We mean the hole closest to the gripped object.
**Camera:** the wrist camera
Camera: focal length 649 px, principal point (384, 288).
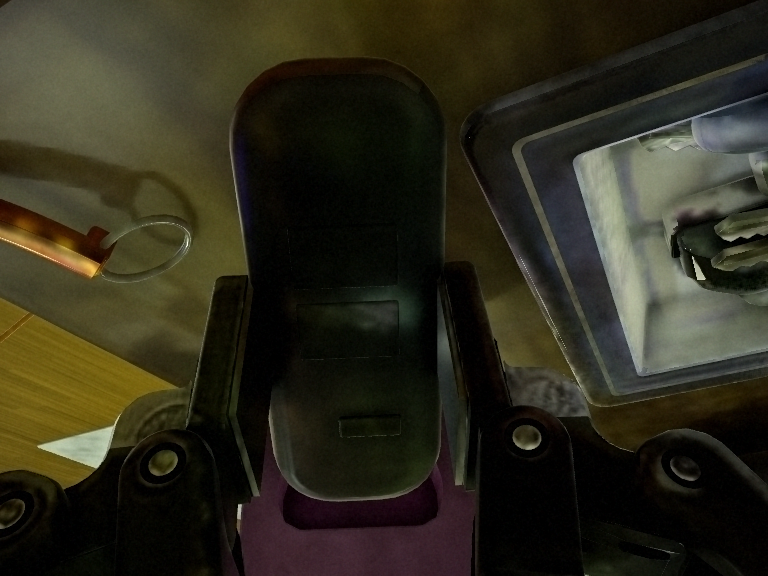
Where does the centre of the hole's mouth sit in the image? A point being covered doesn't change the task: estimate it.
(360, 489)
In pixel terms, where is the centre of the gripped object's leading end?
(360, 488)
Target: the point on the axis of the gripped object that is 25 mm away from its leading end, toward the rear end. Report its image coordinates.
(354, 401)
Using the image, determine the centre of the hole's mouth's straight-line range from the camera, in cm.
17.2 cm
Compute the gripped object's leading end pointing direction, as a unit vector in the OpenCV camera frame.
[0.03, 0.88, 0.48]
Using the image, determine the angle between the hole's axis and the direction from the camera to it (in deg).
16 degrees
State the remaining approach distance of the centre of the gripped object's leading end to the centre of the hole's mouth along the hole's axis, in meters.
0.016 m
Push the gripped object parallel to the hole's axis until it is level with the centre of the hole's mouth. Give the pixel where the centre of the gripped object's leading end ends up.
(360, 507)
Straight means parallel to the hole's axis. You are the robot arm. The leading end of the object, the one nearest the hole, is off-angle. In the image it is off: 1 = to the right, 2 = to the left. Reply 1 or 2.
1
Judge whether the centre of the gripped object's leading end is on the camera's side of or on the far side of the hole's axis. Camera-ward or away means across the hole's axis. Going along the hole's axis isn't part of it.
Camera's side
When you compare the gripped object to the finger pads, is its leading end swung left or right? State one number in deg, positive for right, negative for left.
-1
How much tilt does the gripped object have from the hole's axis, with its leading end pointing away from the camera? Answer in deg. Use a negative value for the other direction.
-27
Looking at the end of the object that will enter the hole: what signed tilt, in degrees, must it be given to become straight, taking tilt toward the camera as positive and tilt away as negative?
-27°
